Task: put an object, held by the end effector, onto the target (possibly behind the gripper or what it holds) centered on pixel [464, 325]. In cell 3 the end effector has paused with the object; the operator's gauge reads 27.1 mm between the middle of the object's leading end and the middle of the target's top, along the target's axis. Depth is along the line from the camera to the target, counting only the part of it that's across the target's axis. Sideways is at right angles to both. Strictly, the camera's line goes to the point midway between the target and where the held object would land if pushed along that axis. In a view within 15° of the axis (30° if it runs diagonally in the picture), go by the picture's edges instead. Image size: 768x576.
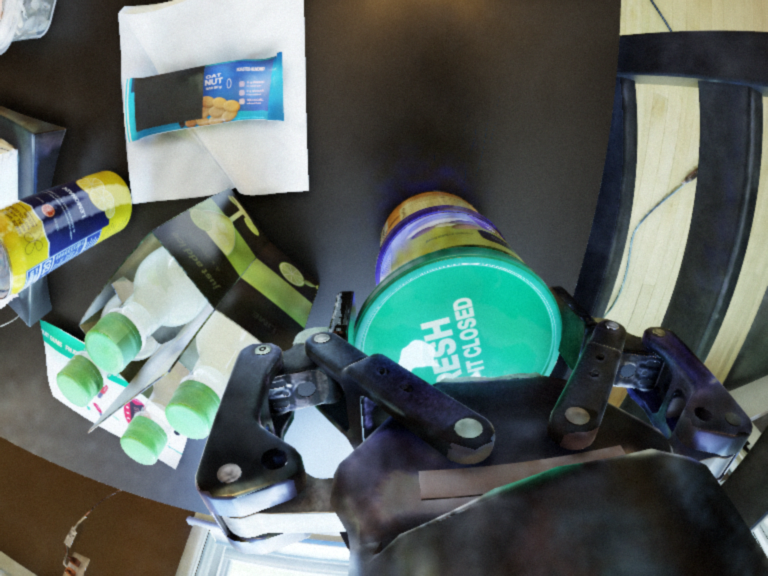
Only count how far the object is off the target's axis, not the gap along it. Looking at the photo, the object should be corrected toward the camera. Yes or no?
No
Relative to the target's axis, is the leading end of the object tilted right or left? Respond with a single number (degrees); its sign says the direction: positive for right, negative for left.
0
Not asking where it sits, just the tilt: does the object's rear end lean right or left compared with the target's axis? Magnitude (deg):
0°
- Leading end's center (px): (458, 347)
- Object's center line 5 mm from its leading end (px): (460, 354)
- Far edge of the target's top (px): (481, 386)
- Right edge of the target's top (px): (543, 298)
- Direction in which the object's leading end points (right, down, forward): [0.00, -0.43, 0.90]
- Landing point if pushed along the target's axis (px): (449, 315)
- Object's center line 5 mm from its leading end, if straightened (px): (460, 354)
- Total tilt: 0°
